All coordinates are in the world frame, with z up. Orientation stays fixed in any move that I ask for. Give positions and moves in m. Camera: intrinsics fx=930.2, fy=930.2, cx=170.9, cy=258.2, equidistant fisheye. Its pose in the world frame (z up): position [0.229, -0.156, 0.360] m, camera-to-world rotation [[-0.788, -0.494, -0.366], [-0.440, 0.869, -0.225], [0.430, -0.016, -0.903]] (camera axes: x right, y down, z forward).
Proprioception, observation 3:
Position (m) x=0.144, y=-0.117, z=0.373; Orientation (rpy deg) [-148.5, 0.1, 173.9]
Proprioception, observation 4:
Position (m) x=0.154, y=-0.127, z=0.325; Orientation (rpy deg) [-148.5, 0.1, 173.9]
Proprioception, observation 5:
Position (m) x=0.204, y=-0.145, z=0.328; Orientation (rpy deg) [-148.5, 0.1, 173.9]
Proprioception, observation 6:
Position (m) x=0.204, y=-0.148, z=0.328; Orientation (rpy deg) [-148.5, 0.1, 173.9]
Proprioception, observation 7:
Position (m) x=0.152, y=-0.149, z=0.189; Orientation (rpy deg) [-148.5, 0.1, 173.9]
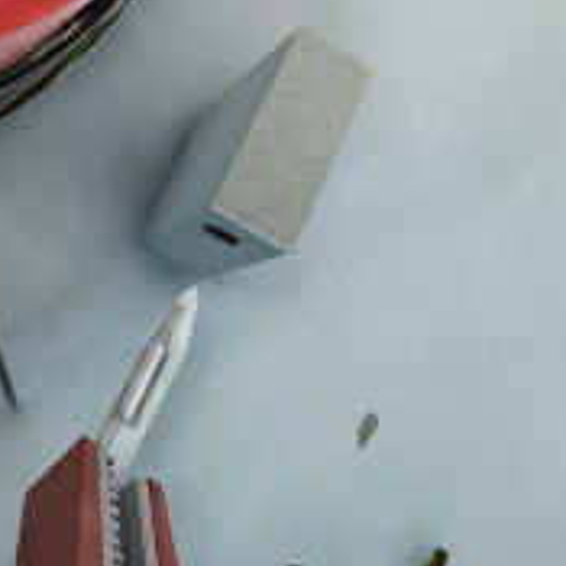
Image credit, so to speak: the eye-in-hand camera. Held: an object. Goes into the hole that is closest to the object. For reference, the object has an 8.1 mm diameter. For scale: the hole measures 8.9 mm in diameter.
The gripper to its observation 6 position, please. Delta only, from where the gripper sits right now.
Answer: x=0.052, y=0.001, z=0.139
